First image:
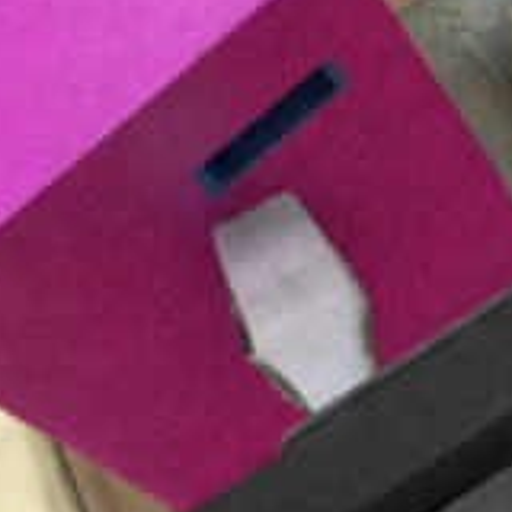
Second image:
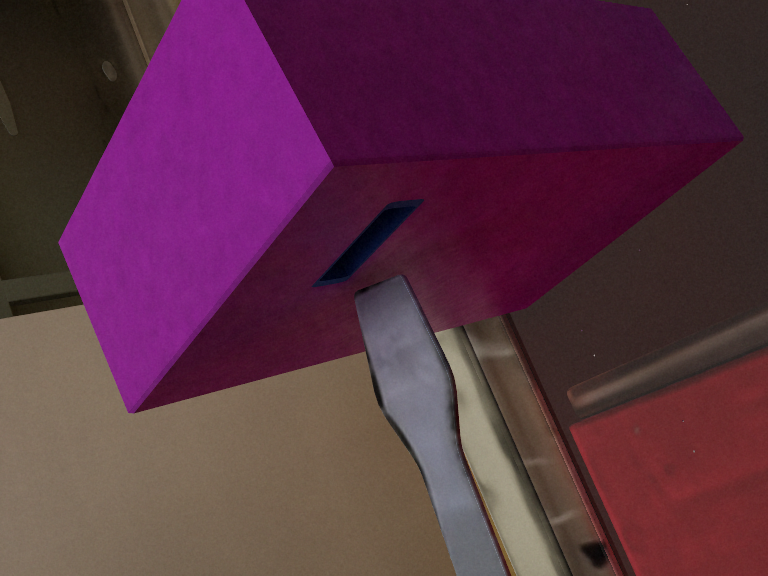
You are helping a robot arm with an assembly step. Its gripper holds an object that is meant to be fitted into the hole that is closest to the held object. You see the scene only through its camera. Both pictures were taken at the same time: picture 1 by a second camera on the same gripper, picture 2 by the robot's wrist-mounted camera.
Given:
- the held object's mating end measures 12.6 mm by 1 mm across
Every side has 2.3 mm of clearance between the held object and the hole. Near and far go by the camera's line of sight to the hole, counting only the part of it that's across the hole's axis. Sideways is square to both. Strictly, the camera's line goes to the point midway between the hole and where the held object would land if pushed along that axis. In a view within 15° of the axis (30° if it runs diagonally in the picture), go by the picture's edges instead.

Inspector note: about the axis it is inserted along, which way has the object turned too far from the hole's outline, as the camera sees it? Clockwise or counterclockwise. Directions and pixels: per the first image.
clockwise
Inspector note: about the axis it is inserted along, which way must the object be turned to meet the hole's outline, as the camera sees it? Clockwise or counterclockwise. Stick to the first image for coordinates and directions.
counterclockwise
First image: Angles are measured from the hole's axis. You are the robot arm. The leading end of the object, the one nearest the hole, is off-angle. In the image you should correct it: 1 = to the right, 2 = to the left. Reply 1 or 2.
2
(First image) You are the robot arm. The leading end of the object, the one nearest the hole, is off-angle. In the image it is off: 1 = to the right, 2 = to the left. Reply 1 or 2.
1
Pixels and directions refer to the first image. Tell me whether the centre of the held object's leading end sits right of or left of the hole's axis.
left
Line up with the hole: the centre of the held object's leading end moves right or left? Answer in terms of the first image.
right
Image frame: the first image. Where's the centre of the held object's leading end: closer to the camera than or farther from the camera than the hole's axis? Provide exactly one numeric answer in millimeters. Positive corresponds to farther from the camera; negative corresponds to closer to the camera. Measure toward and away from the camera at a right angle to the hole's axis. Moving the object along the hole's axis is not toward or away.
6.7
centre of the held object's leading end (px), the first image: (248, 205)
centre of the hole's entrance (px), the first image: (270, 127)
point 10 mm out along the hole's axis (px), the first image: (319, 186)
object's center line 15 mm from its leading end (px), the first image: (301, 310)
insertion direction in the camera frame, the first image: [-0.54, -0.56, 0.63]
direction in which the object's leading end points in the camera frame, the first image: [-0.41, -0.62, 0.67]
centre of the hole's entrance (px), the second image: (365, 245)
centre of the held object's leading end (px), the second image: (376, 279)
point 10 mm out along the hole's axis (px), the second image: (400, 309)
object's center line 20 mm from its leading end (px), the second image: (425, 412)
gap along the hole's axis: 1.8 mm
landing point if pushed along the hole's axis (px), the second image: (370, 269)
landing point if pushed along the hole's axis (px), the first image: (240, 195)
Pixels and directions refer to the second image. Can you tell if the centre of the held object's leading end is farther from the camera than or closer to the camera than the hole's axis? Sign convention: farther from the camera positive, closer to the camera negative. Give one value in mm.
9.9
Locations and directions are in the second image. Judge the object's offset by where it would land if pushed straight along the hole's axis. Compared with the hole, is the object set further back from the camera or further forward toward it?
Further back
